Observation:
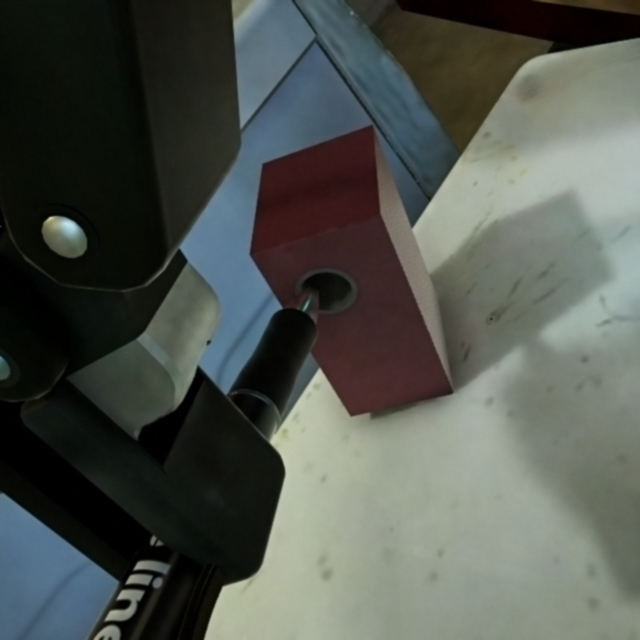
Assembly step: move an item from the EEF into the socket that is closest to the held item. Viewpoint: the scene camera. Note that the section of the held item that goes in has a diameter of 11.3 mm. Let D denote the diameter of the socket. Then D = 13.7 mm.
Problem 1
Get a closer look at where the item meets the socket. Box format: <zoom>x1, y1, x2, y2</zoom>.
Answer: <zoom>180, 210, 430, 460</zoom>
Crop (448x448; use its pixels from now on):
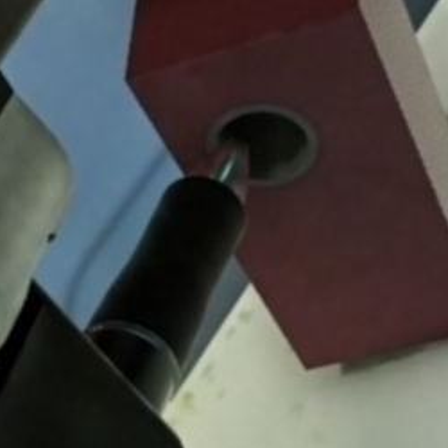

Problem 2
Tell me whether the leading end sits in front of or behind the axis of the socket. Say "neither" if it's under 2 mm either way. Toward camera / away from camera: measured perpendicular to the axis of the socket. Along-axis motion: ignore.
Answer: In front

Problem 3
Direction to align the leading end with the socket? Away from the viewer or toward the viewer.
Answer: Away

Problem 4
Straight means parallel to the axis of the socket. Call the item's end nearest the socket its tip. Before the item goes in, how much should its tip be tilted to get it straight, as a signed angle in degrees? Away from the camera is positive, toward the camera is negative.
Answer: -17°

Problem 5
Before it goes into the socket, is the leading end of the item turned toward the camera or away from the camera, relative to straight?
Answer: away

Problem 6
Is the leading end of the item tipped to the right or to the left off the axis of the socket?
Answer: Right

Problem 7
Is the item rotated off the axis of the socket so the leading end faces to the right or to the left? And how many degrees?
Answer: Right, 11 degrees

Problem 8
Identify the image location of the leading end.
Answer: (237, 147)

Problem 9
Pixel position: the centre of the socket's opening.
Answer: (262, 147)

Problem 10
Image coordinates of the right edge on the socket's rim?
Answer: (309, 148)

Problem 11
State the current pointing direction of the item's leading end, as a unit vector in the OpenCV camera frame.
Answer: [0.21, -0.47, 0.86]

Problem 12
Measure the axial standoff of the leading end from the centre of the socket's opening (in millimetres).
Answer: 5 mm

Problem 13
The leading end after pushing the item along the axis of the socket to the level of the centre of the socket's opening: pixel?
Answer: (238, 121)

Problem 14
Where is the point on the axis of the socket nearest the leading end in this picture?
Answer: (261, 172)
